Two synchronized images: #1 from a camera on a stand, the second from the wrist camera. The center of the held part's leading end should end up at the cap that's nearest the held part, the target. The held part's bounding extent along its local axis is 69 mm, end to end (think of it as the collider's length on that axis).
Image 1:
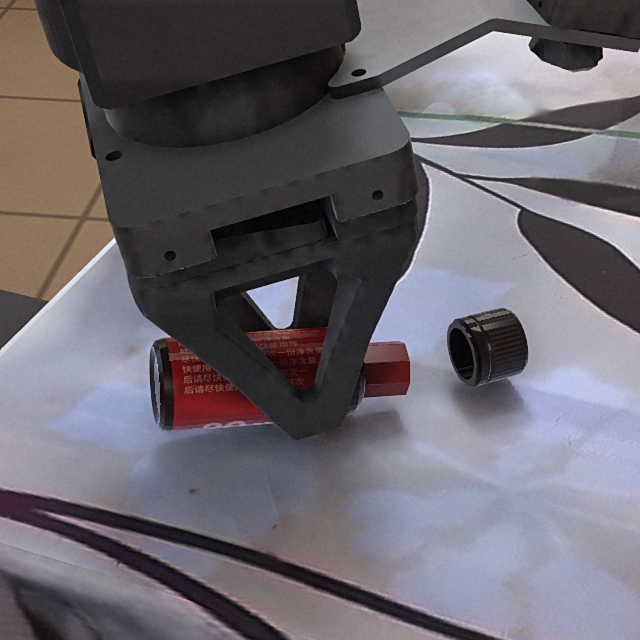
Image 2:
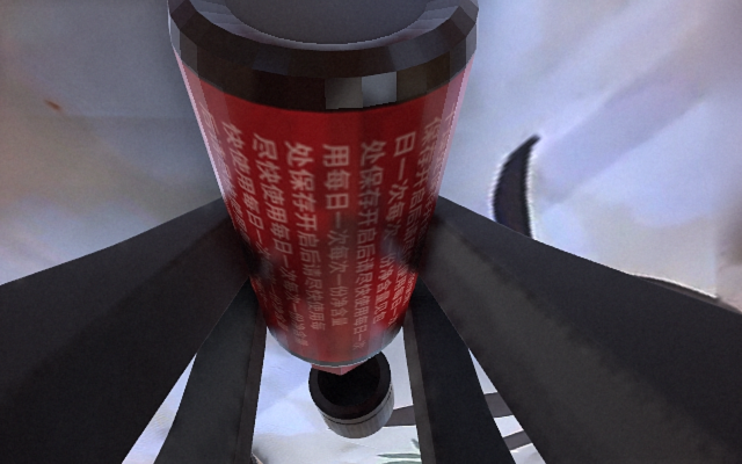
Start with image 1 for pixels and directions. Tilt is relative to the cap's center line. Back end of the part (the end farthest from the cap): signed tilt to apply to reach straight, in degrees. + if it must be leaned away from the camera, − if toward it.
-3°
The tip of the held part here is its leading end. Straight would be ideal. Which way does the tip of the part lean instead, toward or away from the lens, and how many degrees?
Toward the lens, 3°
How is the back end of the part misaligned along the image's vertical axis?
Tilted up
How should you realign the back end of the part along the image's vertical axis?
Tilt it down
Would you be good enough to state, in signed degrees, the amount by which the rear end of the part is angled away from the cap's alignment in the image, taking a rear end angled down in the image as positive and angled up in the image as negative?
-10°
